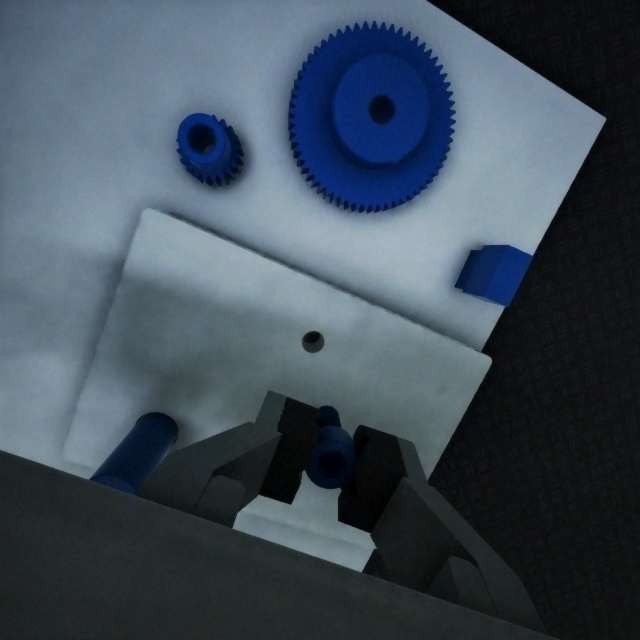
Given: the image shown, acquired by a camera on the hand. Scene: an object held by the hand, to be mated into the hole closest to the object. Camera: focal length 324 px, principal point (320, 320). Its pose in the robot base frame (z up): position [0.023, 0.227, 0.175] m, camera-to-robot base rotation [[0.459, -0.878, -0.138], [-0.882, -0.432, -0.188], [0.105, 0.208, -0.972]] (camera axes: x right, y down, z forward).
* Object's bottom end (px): (326, 416)
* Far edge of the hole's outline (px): (316, 352)
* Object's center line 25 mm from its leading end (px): (330, 458)
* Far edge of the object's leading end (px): (329, 428)
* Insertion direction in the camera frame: [-0.11, -0.21, 0.97]
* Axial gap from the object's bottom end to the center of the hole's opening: 31 mm
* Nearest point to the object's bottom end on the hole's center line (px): (321, 369)
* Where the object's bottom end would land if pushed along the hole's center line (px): (316, 379)
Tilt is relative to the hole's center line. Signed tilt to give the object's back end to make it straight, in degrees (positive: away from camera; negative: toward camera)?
+6.7°
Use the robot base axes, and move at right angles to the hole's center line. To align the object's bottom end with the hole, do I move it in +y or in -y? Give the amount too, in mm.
+y, 9 mm
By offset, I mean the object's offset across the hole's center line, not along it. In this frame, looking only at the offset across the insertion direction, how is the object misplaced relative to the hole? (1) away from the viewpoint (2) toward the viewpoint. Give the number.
1
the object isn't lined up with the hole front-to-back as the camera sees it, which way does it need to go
forward, toward the camera
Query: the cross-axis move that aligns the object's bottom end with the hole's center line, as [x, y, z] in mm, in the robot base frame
[13.7, 8.8, 0.0]
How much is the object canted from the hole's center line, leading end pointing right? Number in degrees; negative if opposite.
3.1
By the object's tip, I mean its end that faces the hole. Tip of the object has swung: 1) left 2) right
2
